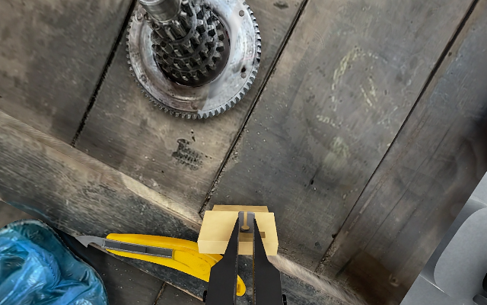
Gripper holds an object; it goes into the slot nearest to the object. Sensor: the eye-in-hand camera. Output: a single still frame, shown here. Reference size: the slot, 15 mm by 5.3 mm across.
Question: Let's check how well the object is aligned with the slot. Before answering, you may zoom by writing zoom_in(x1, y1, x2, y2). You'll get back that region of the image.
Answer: zoom_in(190, 180, 290, 280)
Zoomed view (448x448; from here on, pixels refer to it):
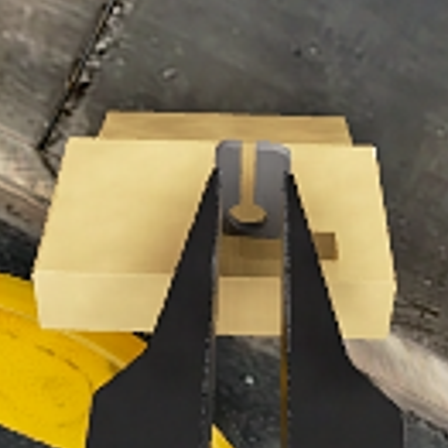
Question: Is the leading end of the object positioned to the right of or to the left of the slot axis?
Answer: left
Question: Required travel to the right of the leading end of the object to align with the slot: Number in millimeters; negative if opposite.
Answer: 6
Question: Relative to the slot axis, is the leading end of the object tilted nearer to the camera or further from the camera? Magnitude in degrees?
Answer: 0°
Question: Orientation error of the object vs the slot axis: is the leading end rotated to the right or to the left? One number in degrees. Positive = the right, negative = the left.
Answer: 1
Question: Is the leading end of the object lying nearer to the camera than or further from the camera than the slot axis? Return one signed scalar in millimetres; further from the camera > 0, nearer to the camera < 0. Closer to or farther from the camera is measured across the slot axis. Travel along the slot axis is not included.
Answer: 0
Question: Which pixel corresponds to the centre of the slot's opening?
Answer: (288, 244)
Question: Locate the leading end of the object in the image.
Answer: (251, 234)
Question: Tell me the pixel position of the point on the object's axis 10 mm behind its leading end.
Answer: (252, 188)
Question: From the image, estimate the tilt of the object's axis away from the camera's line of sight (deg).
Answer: 39
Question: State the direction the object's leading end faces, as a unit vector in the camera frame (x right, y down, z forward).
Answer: [0.00, 0.88, 0.48]
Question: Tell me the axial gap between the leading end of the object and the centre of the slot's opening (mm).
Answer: 1
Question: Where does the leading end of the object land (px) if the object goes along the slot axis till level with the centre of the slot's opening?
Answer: (251, 239)
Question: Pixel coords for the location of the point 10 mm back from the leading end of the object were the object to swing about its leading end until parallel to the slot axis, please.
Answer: (253, 188)
